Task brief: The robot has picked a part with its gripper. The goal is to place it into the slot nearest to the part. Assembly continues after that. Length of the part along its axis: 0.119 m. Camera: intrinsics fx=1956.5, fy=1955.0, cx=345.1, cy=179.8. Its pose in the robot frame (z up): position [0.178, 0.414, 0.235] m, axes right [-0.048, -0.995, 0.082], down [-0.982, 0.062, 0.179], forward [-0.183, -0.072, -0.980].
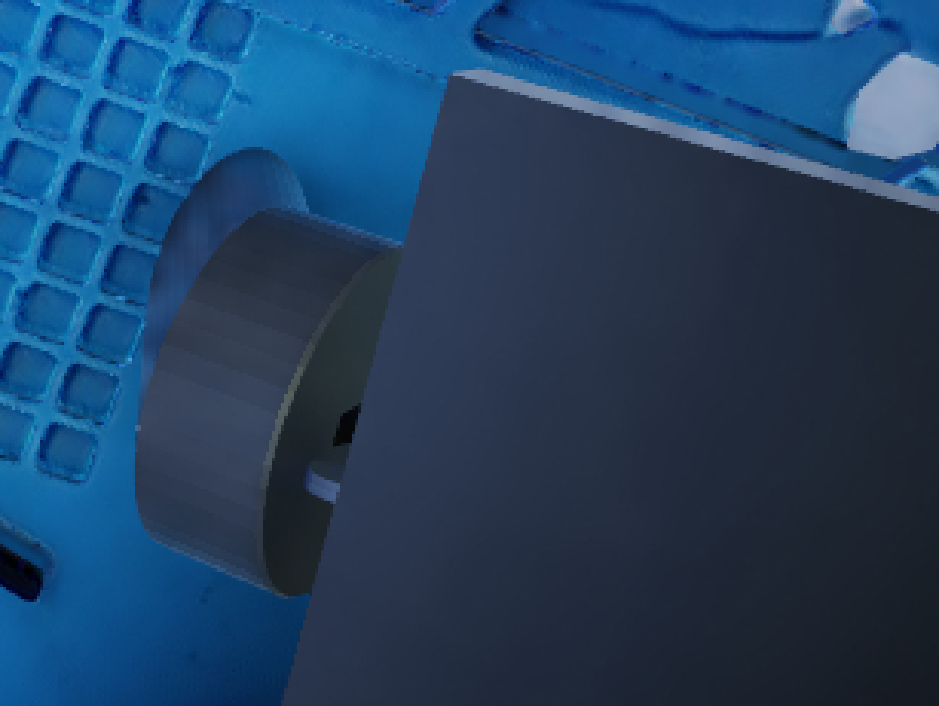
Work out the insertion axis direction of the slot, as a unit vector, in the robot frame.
[0.25, 0.83, -0.50]
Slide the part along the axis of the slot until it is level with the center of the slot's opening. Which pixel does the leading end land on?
[307, 470]
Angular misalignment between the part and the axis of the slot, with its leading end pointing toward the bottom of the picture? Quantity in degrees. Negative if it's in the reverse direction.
1
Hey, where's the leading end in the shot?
[311, 472]
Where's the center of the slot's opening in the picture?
[355, 423]
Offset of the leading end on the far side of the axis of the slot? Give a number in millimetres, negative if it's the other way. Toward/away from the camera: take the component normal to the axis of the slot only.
-8.0
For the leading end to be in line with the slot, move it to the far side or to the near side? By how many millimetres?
Far side, 8.0 mm
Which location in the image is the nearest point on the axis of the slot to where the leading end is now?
[359, 424]
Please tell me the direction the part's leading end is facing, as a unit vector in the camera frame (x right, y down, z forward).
[-0.89, -0.28, 0.37]
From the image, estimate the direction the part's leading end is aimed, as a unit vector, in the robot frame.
[0.25, 0.84, -0.48]
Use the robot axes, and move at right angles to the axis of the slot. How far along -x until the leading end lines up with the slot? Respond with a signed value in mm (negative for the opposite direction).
-1.8
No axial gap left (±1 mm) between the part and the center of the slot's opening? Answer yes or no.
Yes
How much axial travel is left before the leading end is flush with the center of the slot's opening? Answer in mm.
0.4 mm
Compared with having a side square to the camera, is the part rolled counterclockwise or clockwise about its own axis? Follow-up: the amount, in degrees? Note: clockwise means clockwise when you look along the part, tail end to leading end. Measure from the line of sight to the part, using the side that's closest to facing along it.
Counterclockwise, 18°
